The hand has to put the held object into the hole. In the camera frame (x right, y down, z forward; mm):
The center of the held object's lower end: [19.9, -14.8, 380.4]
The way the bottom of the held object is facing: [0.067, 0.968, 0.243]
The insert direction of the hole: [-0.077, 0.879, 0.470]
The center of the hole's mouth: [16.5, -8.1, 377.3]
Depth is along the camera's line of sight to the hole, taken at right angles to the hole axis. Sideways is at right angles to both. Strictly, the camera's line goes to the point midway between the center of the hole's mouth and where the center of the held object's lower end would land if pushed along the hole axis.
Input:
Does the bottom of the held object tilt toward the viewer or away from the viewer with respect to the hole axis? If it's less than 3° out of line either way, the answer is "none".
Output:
Toward
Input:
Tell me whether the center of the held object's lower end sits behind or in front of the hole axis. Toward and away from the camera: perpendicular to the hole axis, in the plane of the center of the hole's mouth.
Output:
Behind
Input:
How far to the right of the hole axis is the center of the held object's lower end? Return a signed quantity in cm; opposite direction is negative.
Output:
0.25
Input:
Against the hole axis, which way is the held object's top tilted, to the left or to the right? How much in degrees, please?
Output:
Left, 9°
